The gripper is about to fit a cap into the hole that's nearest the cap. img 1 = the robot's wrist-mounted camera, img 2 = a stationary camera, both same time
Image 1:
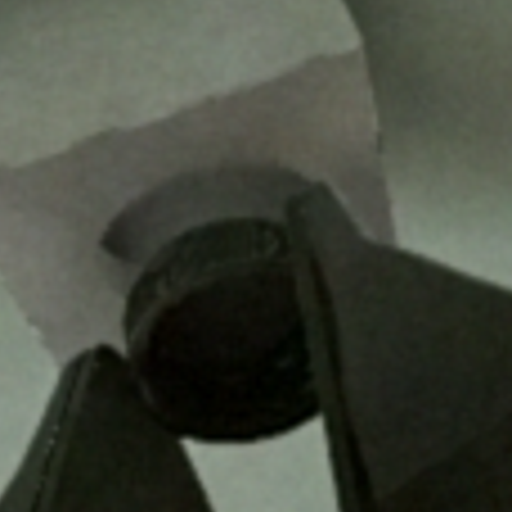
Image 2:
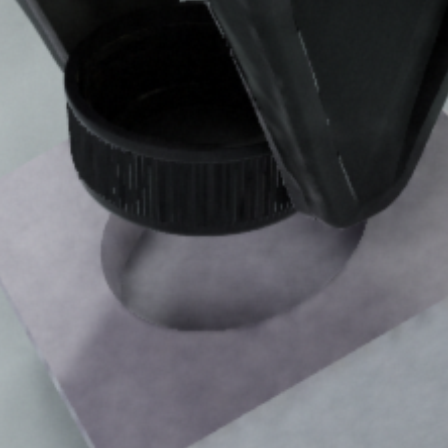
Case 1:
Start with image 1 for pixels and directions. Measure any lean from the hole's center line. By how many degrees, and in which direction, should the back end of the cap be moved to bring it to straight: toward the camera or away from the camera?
19°, away from the camera
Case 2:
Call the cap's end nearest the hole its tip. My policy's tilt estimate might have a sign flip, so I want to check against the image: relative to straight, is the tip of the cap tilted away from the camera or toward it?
The tip is tilted away from the camera.
